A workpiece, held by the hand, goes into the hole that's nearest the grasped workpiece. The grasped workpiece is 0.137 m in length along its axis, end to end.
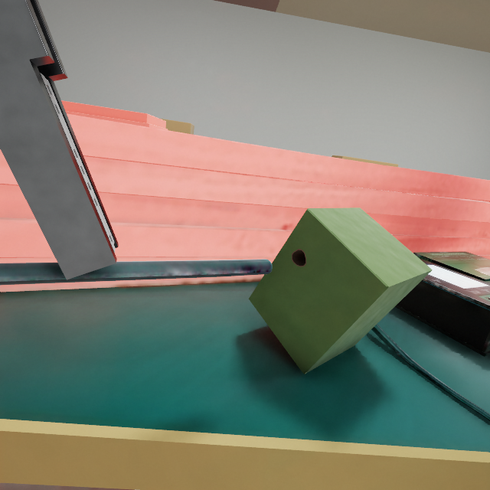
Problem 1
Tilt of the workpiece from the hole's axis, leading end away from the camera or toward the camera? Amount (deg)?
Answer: toward, 10°

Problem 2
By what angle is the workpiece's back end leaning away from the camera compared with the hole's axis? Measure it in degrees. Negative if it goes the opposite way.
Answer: +10

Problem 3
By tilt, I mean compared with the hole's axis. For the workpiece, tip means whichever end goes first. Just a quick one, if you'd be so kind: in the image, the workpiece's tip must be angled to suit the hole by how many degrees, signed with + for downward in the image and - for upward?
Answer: -7°

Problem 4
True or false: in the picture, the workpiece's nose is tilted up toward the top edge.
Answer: False

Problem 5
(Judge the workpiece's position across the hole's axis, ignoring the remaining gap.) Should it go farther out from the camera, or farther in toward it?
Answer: Farther out from the camera, 8.3 mm.

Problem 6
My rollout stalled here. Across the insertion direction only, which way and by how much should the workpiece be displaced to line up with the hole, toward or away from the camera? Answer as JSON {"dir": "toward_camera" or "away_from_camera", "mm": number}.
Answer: {"dir": "away_from_camera", "mm": 8.3}

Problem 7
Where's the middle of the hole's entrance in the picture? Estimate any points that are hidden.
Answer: (298, 258)

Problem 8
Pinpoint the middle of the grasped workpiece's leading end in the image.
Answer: (269, 266)

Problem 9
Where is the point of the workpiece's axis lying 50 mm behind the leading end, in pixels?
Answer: (126, 270)

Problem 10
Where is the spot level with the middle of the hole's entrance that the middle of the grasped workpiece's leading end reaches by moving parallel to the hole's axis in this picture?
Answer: (314, 258)
